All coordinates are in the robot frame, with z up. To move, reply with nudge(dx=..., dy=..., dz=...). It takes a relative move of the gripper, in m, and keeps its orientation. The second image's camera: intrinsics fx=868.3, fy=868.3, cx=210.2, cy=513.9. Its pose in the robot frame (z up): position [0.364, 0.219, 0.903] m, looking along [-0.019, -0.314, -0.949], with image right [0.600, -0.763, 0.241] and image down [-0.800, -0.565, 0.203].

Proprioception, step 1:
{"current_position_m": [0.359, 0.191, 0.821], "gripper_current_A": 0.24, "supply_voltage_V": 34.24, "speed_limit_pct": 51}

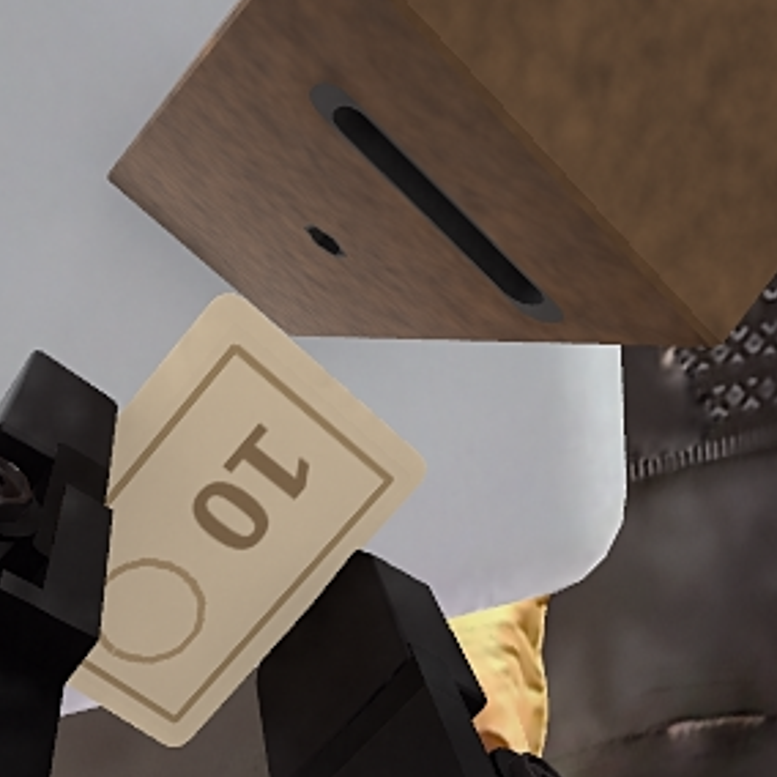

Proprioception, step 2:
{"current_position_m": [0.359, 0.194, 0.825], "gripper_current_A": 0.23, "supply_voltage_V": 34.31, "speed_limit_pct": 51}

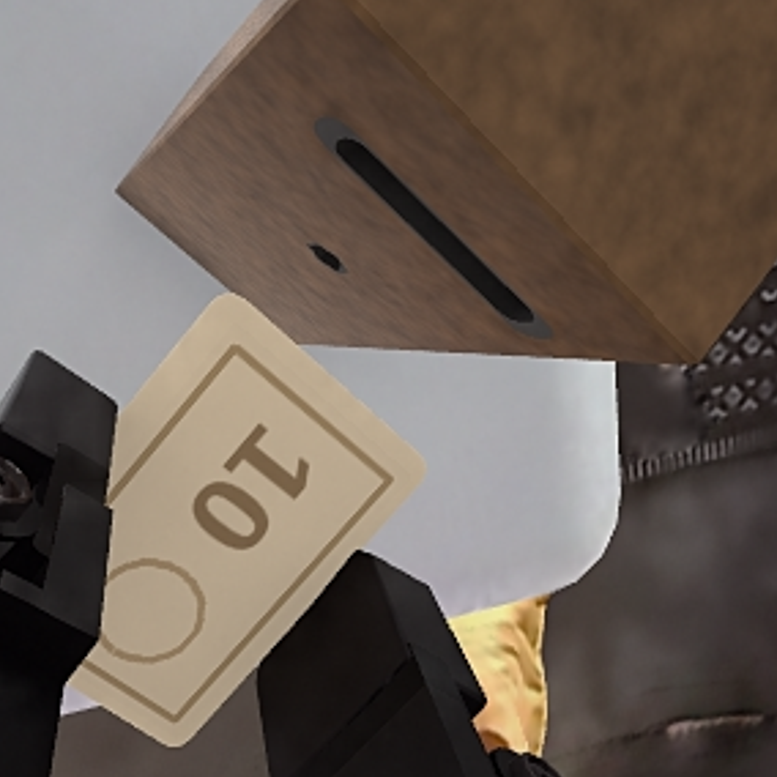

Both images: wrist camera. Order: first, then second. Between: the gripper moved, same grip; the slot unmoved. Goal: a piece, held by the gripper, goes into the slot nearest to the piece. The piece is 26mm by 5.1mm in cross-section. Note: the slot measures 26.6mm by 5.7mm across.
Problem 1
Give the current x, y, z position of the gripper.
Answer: [0.359, 0.194, 0.825]

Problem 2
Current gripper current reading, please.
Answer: 0.23 A

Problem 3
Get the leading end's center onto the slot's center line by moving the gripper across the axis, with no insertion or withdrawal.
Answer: nudge(dx=0.000, dy=-0.002, dz=-0.007)

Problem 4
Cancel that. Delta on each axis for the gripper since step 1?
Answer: [0.000, 0.003, 0.004]
